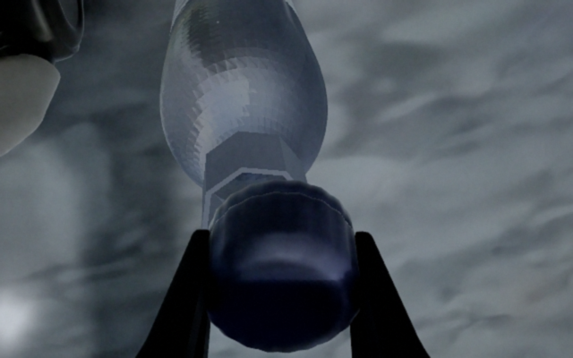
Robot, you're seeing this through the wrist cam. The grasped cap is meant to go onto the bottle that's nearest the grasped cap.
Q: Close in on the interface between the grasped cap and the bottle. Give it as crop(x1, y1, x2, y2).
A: crop(170, 98, 430, 358)
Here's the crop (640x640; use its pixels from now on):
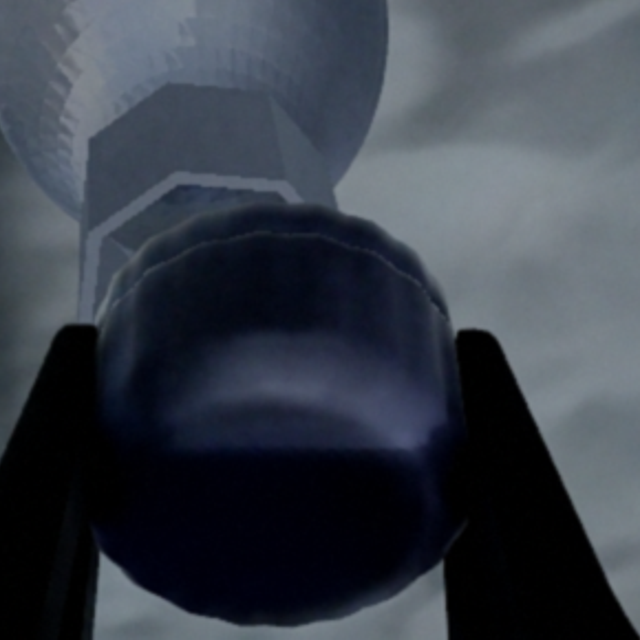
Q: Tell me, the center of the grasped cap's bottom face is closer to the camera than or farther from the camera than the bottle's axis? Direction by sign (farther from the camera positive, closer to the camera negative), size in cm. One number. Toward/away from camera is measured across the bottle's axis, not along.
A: -0.24
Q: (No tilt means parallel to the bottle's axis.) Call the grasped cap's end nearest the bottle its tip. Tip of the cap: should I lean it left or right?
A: Left.
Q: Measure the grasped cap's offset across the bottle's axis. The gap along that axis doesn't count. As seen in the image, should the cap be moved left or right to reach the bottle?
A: Left
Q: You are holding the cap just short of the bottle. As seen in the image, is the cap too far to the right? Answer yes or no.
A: Yes
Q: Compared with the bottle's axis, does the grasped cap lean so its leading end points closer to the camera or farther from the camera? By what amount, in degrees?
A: closer, 5°
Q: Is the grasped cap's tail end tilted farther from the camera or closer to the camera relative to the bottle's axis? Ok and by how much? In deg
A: farther, 5°
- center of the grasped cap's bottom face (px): [273, 331]
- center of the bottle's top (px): [213, 288]
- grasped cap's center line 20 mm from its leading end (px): [277, 480]
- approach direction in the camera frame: [-0.10, -0.50, 0.86]
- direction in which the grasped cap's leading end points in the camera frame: [-0.02, -0.58, 0.81]
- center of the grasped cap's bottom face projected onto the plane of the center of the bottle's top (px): [262, 262]
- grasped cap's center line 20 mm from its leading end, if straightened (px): [296, 464]
